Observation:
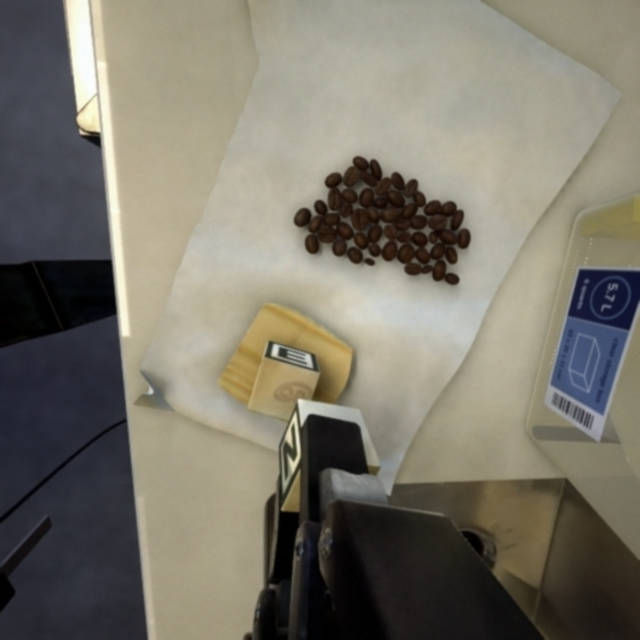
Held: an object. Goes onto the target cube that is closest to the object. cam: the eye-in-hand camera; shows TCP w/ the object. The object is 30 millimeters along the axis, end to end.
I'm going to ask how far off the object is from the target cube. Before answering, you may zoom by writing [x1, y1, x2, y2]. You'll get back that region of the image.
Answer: [180, 300, 400, 520]
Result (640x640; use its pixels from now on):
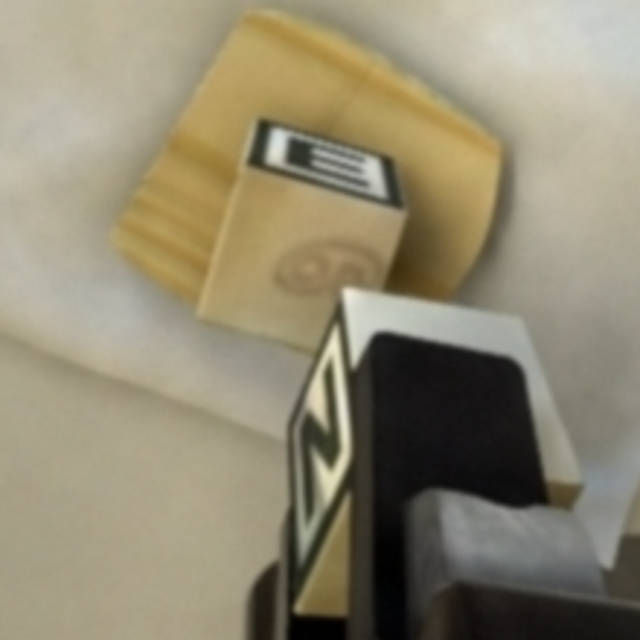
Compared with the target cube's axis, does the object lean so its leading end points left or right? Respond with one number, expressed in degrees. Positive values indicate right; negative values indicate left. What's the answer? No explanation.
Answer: -2
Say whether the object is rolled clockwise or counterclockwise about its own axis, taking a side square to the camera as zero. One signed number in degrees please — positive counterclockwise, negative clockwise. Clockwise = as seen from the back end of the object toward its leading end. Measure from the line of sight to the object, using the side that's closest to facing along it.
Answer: -27
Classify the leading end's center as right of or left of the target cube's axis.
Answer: right
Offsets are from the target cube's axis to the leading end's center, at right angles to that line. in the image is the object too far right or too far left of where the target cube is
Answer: too far right
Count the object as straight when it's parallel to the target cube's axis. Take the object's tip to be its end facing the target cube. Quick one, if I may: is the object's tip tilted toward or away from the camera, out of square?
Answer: Toward
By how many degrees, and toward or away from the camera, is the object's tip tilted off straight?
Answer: 16 degrees, toward the camera.
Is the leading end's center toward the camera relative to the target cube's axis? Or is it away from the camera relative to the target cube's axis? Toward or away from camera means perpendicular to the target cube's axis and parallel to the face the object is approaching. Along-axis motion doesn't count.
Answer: away
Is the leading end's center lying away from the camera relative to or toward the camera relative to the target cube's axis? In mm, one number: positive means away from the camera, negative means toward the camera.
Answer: 12.3
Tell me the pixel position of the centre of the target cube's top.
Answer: (301, 268)
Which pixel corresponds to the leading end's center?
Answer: (403, 371)
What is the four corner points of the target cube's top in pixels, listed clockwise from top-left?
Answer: (241, 164), (411, 211), (358, 365), (192, 324)
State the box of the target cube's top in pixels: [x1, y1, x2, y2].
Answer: [192, 164, 411, 365]
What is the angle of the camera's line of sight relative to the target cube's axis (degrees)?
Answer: 25
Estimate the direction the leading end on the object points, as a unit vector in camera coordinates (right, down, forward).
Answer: [-0.15, -0.45, 0.88]
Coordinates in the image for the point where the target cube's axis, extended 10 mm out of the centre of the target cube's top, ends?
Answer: (300, 295)
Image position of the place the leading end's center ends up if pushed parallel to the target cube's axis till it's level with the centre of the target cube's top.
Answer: (395, 326)
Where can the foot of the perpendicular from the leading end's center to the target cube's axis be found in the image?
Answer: (299, 308)
